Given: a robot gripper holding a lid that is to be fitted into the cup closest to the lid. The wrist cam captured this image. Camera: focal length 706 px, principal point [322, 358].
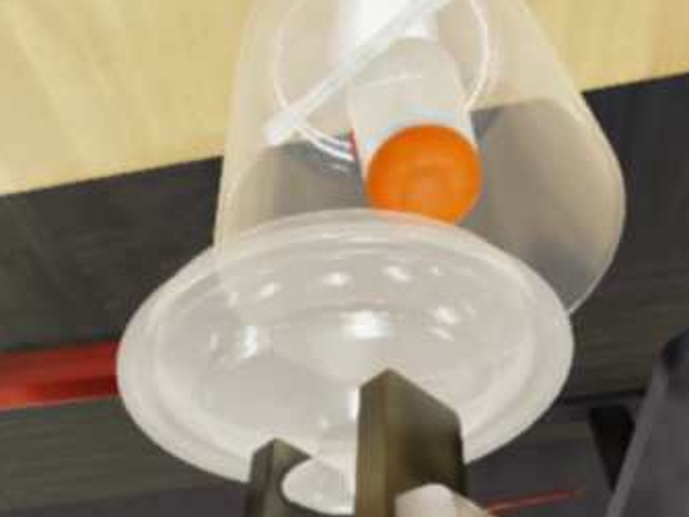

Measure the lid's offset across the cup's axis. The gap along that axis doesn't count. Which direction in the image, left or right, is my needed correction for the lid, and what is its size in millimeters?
Right, 18.9 mm
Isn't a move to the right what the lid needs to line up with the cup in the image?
Yes
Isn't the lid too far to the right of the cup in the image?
No
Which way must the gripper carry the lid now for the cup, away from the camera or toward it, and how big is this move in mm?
Toward the camera, 8.9 mm.
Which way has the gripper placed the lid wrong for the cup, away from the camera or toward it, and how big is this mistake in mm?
Away from the camera, 8.9 mm.
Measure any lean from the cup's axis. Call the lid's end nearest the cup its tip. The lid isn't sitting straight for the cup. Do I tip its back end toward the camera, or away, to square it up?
Toward
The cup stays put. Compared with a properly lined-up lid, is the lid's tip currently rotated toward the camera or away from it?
The tip is rotated 4° toward the camera.
